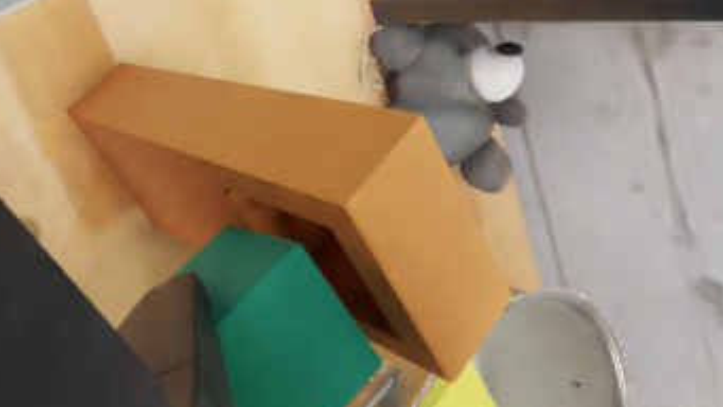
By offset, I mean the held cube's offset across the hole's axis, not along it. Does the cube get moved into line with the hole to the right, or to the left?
left
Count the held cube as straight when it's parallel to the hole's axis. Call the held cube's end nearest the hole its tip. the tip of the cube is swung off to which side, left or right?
right
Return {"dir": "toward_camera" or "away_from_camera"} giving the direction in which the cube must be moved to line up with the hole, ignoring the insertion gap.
{"dir": "toward_camera"}
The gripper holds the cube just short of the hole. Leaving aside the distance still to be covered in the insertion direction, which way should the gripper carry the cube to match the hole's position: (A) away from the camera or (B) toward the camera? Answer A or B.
B
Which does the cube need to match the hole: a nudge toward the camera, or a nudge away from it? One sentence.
It needs a nudge toward the camera.
